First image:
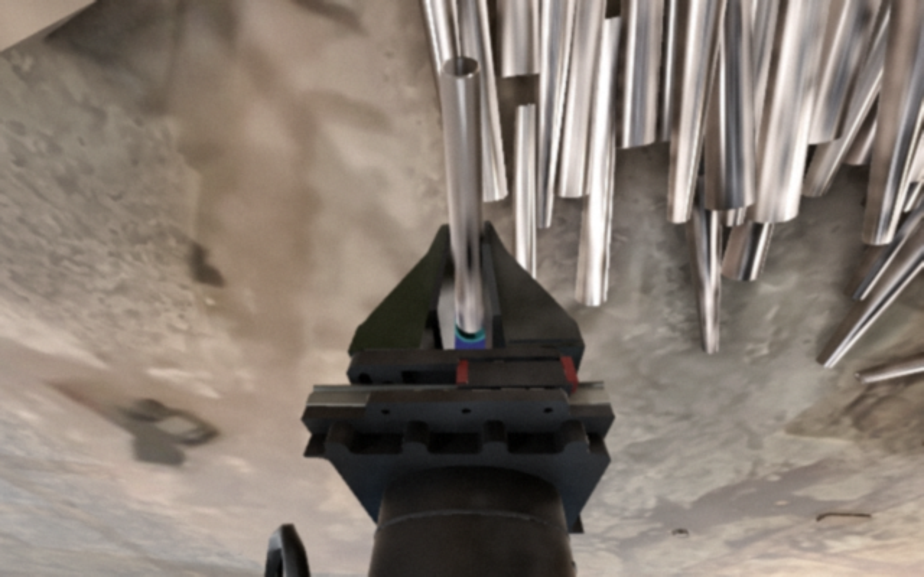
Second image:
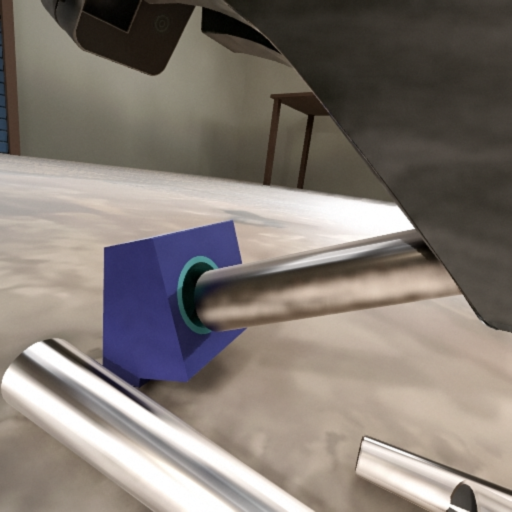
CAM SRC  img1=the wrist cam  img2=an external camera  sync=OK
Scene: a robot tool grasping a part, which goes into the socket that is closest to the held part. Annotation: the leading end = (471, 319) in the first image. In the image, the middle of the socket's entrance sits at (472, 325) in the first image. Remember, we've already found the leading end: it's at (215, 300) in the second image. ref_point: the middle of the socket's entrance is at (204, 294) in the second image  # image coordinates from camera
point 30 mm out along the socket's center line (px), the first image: (467, 301)
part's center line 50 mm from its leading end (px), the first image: (469, 282)
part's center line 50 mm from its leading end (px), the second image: (362, 274)
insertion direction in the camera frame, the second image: [-0.88, 0.12, 0.47]
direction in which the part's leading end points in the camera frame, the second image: [-0.82, 0.21, 0.54]
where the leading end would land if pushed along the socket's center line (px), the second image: (206, 301)
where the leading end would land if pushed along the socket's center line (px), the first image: (471, 321)
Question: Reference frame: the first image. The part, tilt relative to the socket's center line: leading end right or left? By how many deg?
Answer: left, 3°
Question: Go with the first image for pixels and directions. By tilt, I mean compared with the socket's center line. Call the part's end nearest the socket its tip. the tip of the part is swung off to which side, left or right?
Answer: left
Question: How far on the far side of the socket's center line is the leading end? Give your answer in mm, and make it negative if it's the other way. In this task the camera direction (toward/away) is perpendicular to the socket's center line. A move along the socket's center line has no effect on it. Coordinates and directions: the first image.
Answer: +2.6
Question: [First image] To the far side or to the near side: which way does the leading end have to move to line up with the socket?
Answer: near side
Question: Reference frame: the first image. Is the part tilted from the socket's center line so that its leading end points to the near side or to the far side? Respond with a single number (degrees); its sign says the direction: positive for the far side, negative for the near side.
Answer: +7
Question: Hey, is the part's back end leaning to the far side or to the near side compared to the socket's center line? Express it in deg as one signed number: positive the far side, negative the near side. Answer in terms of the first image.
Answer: -7
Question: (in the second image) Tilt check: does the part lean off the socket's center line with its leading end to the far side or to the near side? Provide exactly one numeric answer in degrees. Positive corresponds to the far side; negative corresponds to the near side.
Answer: +6
